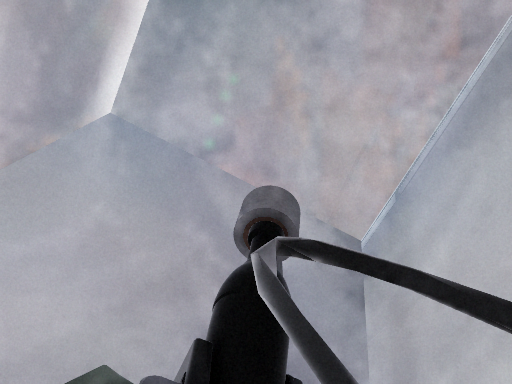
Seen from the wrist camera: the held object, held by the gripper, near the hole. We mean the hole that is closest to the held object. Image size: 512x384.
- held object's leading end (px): (266, 233)
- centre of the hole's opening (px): (265, 236)
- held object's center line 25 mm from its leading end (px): (260, 271)
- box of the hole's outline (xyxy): [247, 220, 284, 252]
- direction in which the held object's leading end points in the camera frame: [0.14, -0.59, 0.80]
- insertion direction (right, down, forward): [0.11, -0.40, 0.91]
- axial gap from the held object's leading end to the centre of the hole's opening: 4.2 mm
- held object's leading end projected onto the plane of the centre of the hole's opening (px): (267, 229)
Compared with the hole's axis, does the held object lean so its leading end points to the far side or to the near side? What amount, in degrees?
13° to the near side
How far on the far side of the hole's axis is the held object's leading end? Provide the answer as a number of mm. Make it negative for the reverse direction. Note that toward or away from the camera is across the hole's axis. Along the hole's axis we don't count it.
-4.5
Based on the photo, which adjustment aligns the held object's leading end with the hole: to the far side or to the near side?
far side
